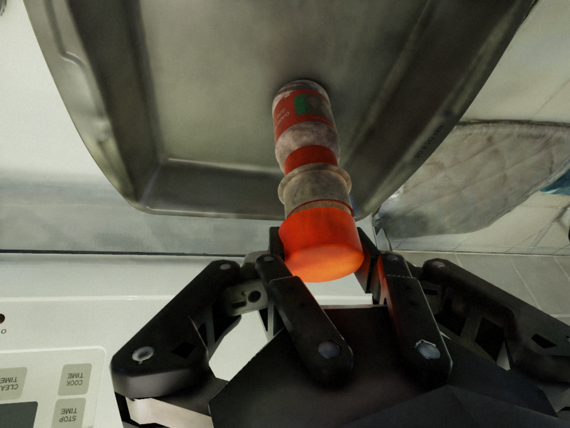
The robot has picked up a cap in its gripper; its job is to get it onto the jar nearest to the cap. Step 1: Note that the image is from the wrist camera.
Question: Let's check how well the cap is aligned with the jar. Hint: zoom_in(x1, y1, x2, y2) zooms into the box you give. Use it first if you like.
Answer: zoom_in(260, 160, 410, 310)
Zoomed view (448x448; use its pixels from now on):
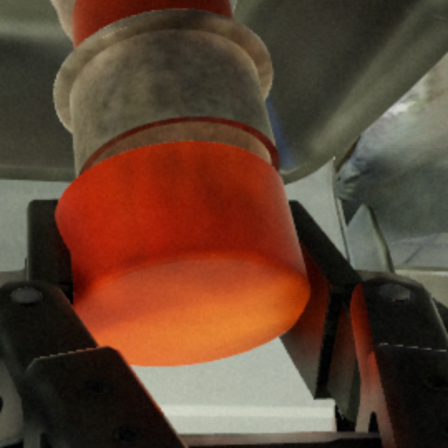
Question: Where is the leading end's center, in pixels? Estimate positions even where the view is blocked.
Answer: (168, 210)
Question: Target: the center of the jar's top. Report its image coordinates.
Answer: (178, 180)
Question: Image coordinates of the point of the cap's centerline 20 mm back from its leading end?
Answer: (184, 305)
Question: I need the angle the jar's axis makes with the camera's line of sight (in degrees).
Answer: 56°
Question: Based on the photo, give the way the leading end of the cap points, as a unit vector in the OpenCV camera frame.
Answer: [-0.07, -0.80, 0.59]
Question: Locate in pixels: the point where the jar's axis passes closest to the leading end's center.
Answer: (181, 201)
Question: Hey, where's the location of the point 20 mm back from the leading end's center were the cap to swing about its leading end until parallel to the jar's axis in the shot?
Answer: (185, 305)
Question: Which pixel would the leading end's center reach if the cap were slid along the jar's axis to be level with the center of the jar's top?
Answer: (165, 189)
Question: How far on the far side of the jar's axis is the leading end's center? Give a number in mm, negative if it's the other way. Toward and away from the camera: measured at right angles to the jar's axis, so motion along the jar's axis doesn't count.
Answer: 2.3
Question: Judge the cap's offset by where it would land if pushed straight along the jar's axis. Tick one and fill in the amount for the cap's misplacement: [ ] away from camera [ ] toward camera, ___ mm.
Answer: Away from camera, 2.3 mm
